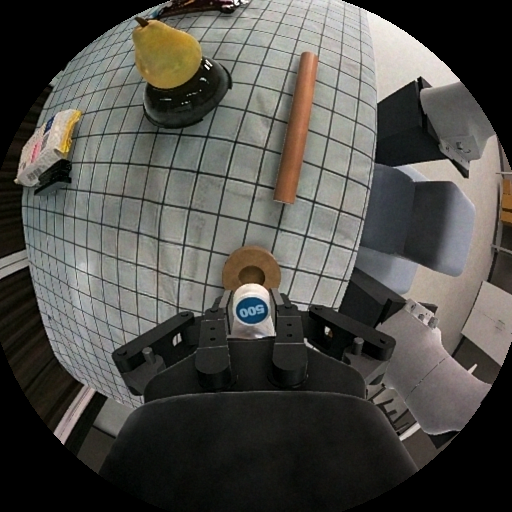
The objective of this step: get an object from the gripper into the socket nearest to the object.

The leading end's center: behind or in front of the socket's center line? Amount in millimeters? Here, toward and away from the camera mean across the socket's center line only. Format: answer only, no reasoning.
8 mm in front
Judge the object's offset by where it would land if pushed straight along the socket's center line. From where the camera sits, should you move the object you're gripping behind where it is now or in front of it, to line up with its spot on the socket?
Behind
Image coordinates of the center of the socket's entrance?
(251, 278)
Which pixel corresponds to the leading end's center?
(251, 300)
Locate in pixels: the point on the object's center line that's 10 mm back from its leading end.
(251, 306)
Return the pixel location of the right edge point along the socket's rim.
(265, 277)
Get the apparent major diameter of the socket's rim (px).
27
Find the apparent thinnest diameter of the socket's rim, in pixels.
25
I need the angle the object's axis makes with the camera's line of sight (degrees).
29
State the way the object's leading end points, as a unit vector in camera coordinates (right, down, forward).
[-0.04, -0.27, 0.96]
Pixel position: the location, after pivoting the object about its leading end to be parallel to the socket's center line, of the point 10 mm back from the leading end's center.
(251, 306)
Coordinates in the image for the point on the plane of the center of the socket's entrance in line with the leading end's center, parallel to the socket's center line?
(250, 271)
